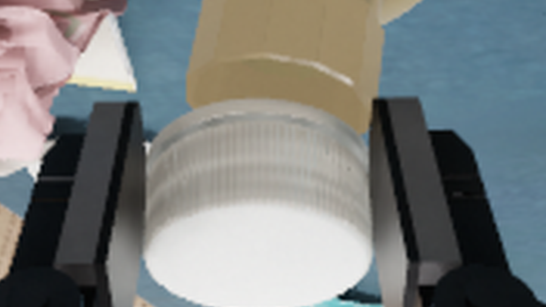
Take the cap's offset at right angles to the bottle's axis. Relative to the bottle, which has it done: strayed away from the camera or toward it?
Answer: away
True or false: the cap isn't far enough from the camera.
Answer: False
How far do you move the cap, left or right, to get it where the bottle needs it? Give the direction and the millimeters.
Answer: 1.9 mm right
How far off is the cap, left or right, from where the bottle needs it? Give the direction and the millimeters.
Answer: 1.9 mm left
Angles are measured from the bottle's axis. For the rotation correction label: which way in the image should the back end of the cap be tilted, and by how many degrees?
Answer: Left, 9°
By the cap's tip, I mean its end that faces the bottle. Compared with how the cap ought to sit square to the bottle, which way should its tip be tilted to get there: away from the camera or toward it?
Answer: Toward it
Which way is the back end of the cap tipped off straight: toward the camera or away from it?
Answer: The back end is tipped toward the camera.
